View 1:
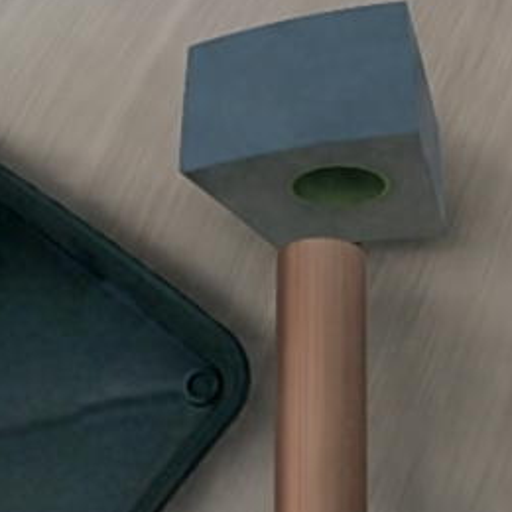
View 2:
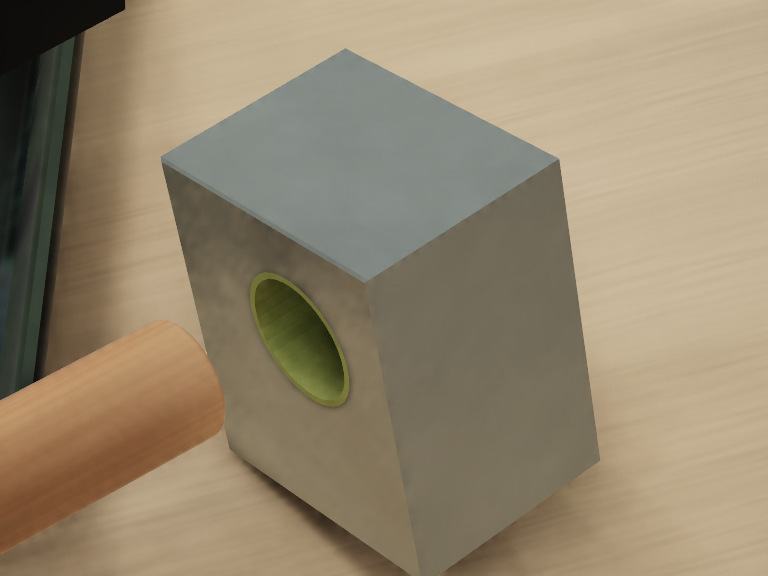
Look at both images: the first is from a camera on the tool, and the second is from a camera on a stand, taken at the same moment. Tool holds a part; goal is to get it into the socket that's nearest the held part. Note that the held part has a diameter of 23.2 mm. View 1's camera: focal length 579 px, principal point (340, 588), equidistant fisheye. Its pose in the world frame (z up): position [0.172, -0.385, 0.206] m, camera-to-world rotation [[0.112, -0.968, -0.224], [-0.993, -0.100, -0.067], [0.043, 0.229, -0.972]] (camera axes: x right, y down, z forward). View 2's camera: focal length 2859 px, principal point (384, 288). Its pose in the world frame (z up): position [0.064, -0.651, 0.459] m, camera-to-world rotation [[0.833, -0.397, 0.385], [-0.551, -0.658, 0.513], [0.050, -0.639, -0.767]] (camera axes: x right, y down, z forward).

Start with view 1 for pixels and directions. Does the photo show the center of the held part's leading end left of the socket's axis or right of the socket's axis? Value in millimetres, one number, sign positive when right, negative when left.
-5.0
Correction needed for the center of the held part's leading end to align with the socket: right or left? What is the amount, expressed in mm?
Right, 5.0 mm
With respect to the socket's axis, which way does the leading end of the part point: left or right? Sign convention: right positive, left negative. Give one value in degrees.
1
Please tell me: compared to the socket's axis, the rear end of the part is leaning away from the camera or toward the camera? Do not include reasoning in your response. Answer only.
Toward
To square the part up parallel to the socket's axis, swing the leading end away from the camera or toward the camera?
Toward
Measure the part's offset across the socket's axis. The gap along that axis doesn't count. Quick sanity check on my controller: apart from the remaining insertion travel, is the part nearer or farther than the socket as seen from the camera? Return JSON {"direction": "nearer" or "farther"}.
{"direction": "nearer"}
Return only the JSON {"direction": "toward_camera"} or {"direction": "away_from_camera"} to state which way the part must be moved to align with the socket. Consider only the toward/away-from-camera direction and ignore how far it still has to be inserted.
{"direction": "away_from_camera"}
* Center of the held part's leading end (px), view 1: (321, 254)
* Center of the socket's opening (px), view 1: (338, 186)
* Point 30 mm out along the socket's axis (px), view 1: (341, 285)
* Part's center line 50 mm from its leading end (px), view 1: (320, 436)
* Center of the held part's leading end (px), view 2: (188, 375)
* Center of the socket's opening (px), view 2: (298, 339)
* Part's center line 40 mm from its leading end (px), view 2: (3, 475)
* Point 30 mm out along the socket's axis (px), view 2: (169, 423)
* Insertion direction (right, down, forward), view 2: [0.75, -0.48, 0.45]
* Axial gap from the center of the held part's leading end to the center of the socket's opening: 21.6 mm
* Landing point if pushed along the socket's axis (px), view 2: (281, 317)
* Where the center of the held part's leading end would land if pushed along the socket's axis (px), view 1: (320, 184)
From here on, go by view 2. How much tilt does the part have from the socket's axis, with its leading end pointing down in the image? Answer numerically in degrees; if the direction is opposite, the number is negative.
4
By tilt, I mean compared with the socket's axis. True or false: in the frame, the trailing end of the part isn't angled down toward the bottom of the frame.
True
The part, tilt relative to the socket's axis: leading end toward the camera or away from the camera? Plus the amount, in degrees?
Away, 3°
